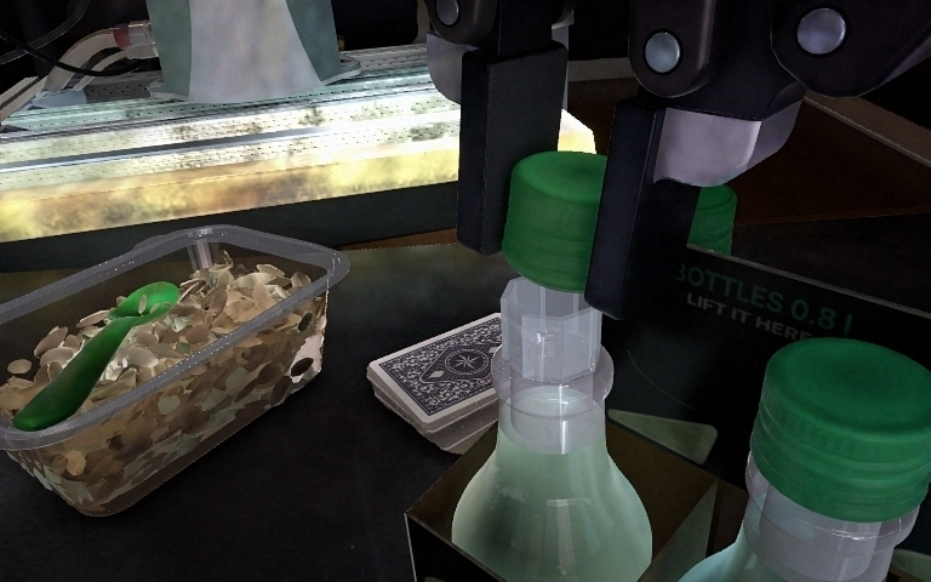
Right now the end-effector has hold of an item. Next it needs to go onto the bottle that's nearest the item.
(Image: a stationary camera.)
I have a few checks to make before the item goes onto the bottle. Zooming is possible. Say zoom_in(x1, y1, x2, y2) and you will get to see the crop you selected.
zoom_in(480, 150, 710, 380)
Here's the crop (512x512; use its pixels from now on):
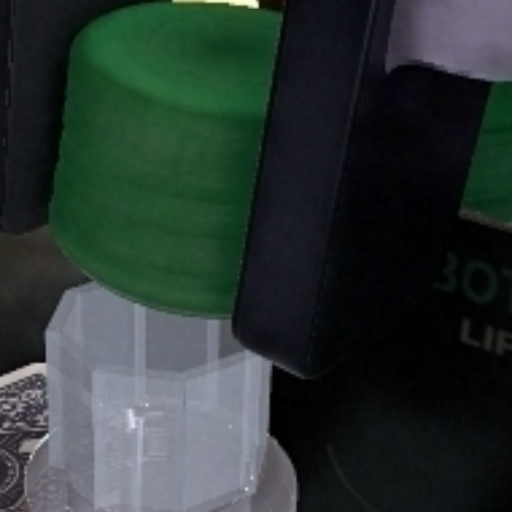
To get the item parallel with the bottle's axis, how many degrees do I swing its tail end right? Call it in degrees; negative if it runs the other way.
-7
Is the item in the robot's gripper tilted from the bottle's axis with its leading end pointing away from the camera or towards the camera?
Away
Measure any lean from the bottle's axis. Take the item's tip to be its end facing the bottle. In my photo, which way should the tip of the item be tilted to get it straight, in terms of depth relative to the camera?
Toward the camera
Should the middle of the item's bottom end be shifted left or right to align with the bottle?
Left
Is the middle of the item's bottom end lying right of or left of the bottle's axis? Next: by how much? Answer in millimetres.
Right, 2.9 mm
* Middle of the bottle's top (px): [160, 321]
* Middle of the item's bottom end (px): [195, 249]
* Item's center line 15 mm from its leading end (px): [221, 86]
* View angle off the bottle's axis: 60 deg
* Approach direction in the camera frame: [0.05, 0.87, 0.49]
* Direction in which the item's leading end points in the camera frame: [-0.06, 0.84, 0.53]
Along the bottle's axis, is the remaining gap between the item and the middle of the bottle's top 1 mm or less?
No
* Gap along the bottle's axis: 7.0 mm
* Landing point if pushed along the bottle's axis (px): [194, 320]
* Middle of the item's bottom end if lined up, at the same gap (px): [161, 250]
